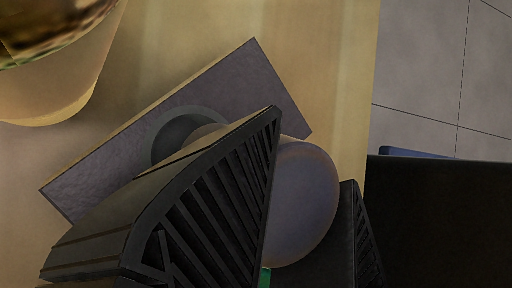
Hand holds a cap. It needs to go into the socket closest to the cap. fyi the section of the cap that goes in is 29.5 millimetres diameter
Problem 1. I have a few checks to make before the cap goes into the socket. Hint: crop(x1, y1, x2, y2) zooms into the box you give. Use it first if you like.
crop(90, 0, 360, 270)
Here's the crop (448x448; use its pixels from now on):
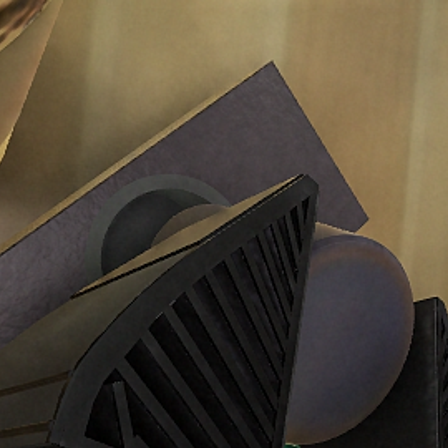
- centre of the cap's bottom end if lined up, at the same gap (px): [194, 262]
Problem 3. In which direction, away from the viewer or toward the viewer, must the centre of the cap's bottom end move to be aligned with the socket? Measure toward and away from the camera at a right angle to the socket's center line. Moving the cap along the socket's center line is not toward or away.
toward
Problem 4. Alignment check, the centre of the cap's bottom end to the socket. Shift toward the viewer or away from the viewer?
toward
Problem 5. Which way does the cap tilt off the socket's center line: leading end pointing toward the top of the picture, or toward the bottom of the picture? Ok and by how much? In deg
11.7° up
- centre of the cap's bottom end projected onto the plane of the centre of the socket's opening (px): [183, 262]
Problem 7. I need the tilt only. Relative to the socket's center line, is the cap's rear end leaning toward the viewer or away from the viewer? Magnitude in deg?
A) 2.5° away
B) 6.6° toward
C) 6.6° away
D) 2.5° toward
C
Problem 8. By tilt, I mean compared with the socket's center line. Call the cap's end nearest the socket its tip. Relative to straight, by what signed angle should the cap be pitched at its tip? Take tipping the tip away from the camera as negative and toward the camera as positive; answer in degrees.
-6.6°
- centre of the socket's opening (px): [173, 258]
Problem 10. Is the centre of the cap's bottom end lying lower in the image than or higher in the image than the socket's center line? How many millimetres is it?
0.3 mm lower
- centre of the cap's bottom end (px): [205, 265]
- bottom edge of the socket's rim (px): [161, 329]
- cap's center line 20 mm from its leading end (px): [252, 295]
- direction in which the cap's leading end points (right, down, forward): [-0.52, -0.23, 0.82]
